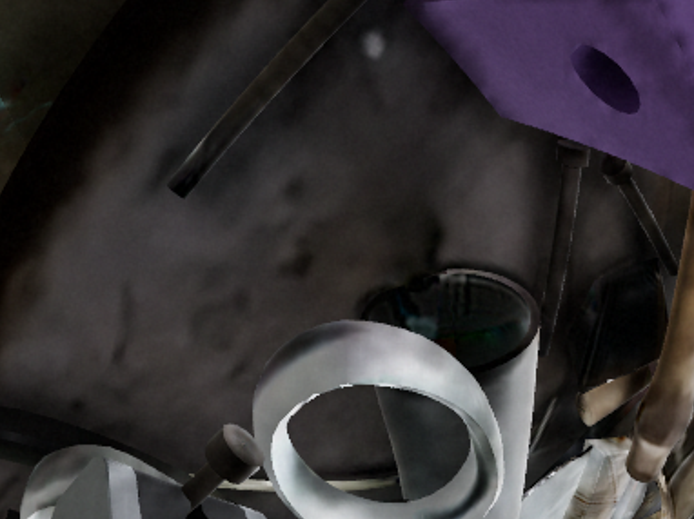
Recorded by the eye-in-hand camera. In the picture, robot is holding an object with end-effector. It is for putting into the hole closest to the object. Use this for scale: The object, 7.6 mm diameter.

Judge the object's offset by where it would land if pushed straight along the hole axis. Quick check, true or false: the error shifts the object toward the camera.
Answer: True
